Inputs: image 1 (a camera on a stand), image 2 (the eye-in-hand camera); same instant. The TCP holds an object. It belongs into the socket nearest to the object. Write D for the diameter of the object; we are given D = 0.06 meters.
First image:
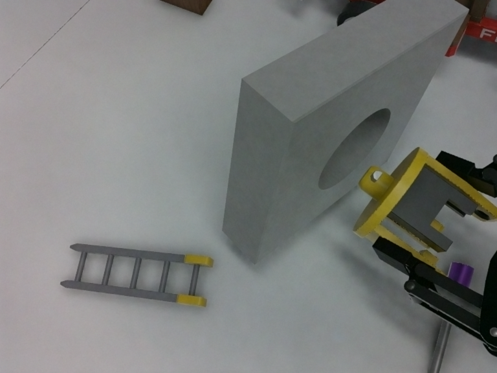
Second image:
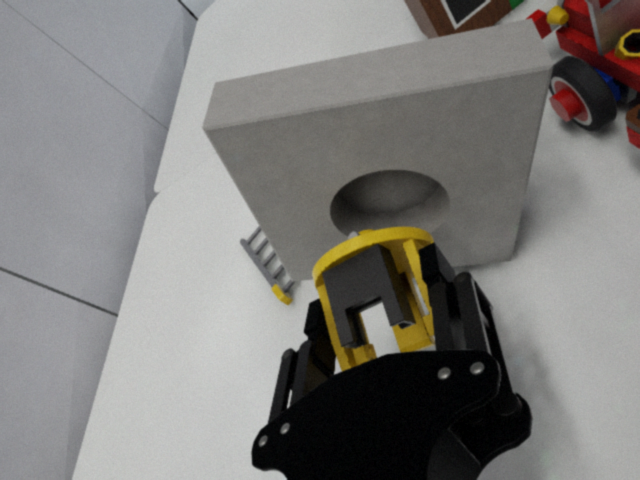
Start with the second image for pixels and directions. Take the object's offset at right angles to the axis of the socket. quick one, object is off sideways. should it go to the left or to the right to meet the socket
to the right

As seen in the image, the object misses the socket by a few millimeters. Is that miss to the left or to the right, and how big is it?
To the left, 13.0 mm

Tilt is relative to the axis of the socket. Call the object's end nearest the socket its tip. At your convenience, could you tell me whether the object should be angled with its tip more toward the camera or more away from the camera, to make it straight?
Away

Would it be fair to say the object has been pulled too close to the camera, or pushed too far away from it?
pulled

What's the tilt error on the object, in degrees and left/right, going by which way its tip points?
14.3° left

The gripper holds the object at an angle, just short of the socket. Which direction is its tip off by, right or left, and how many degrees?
Left, 14.3 degrees

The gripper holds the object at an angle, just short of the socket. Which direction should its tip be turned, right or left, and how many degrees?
Right, 14.3 degrees
